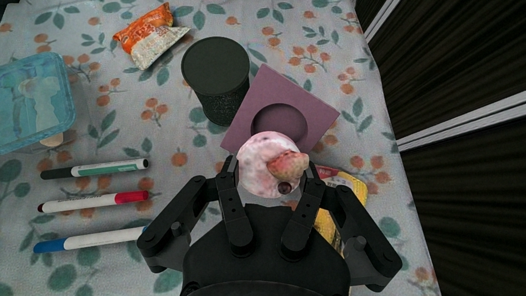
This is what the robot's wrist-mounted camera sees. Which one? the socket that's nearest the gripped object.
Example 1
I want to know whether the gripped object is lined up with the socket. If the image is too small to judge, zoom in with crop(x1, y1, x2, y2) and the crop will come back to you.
crop(200, 80, 330, 210)
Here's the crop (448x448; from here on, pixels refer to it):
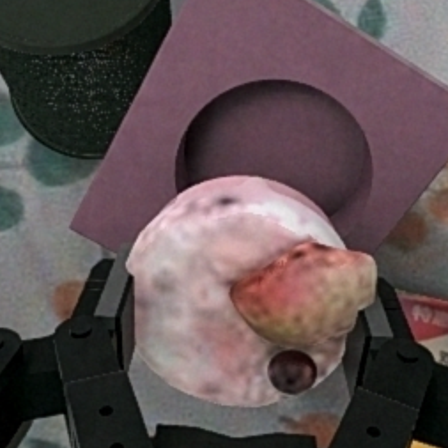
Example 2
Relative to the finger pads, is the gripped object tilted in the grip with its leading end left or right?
Right
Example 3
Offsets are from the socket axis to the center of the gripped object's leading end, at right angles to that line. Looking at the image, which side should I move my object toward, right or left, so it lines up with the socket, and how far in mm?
Right, 7.4 mm
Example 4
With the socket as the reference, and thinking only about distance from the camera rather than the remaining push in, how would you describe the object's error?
Further from the camera than the target
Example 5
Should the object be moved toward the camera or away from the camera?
toward the camera
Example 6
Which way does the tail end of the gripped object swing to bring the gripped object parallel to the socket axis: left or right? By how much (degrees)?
0 degrees
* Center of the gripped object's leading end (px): (242, 266)
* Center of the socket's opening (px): (272, 178)
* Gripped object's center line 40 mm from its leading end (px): (233, 346)
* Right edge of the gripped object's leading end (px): (342, 274)
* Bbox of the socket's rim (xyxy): [174, 79, 372, 265]
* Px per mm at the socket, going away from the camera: 2.7
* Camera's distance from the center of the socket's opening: 21.4 cm
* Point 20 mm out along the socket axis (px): (271, 200)
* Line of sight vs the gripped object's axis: 30 degrees
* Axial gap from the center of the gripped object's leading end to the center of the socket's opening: 34.8 mm
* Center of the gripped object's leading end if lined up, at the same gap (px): (270, 220)
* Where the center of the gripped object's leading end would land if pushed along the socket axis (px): (248, 220)
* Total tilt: 1 degree
